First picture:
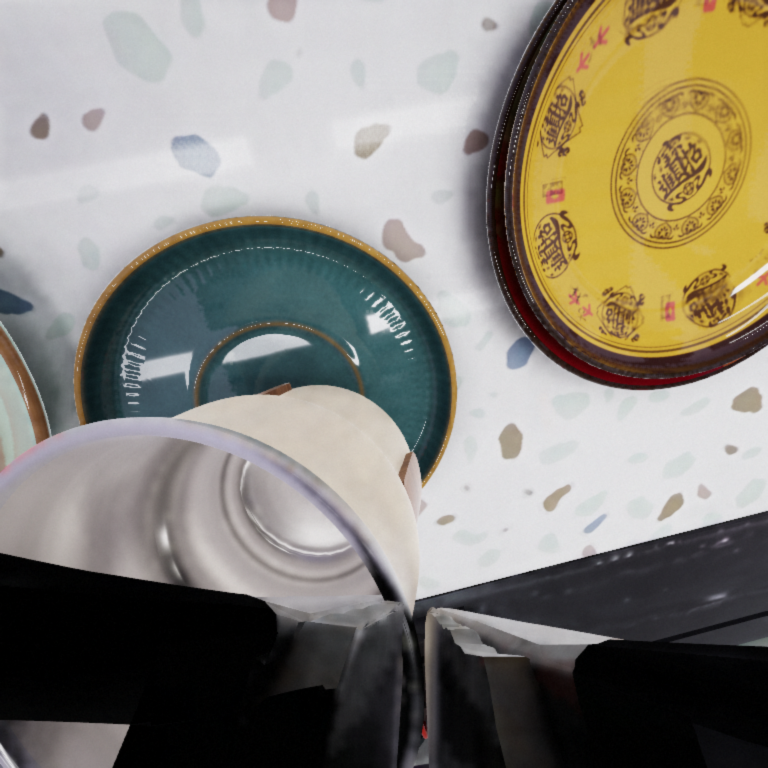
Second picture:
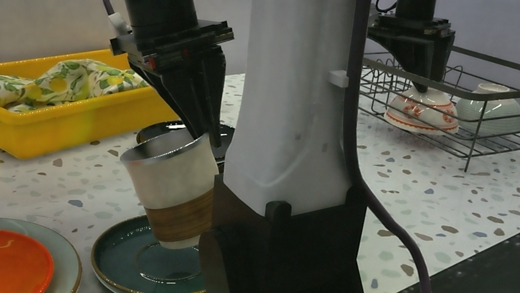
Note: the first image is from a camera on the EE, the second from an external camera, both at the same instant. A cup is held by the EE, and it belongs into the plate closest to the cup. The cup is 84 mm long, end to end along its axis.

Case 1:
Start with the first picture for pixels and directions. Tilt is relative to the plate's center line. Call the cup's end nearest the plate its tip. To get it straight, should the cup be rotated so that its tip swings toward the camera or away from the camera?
Toward the camera
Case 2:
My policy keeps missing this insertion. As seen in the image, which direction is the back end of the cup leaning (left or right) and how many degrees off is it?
Left, 18 degrees
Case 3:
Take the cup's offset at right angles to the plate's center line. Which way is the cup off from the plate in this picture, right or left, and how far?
Right, 18.1 mm
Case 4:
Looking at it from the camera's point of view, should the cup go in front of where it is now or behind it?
front
